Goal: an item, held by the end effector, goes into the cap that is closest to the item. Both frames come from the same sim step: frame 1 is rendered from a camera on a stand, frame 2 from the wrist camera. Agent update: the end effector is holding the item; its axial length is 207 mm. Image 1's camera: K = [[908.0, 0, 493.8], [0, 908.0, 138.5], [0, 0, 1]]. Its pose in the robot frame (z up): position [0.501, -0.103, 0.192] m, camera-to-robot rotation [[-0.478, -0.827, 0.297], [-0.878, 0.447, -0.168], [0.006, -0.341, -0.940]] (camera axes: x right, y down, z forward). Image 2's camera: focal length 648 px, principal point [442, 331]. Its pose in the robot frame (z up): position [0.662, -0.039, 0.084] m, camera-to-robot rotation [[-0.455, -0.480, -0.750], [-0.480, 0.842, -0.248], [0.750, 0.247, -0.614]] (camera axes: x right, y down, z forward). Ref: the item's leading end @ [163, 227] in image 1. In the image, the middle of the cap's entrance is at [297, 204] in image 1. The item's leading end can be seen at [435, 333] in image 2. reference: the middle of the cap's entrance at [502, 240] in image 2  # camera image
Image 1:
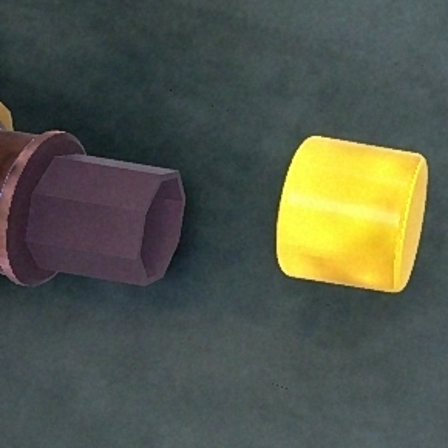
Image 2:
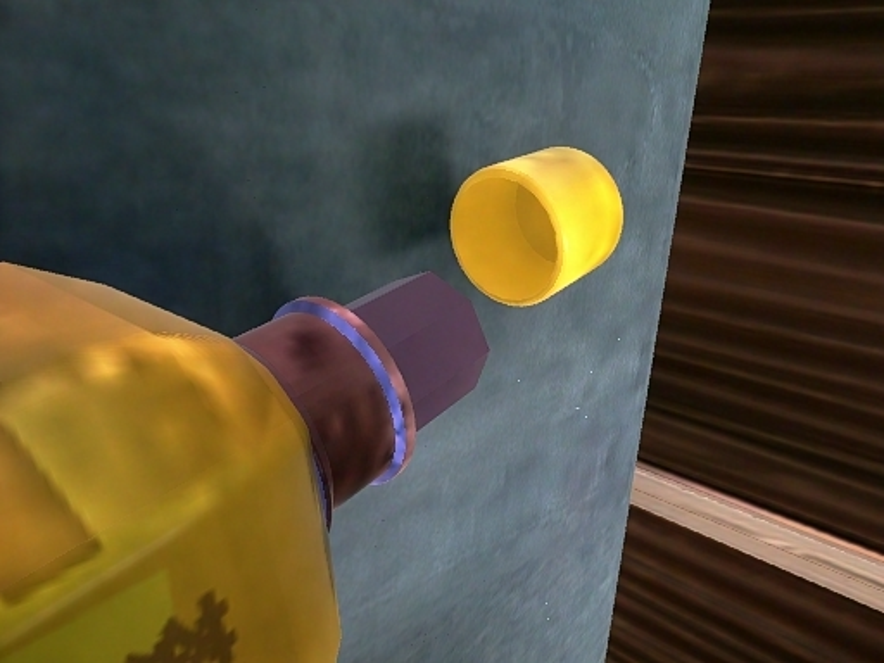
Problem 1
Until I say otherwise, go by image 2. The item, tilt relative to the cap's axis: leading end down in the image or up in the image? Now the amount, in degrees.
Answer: 1.2 degrees up

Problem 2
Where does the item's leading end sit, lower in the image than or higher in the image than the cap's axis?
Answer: lower

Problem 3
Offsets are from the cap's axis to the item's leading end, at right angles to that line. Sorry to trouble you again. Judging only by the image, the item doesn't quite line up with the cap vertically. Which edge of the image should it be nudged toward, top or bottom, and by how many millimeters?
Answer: Top, 10.2 mm
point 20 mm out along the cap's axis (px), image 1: [204, 188]
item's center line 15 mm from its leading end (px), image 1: [91, 215]
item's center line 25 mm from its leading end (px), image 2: [332, 394]
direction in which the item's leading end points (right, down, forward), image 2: [0.64, -0.38, 0.67]
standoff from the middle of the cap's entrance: 24.8 mm
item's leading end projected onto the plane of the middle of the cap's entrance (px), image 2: [515, 289]
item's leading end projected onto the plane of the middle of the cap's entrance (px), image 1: [282, 247]

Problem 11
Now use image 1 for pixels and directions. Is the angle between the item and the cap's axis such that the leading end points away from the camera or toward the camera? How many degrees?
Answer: 1.5 degrees away
